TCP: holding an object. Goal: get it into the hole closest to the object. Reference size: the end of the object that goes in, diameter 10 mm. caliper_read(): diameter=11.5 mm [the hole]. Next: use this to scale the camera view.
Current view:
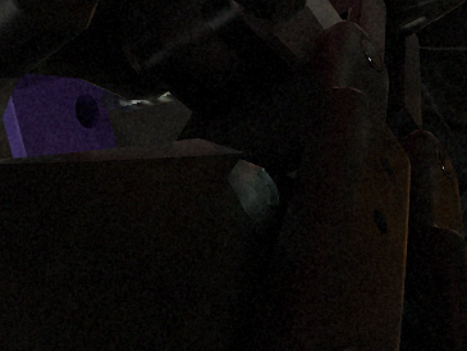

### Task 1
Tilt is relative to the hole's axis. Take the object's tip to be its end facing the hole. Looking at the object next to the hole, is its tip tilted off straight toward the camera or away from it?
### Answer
Its tip is tilted off away from the camera.
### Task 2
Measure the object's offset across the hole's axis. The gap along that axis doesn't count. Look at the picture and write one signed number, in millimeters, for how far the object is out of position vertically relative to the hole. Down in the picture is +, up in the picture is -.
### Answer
-2.0 mm
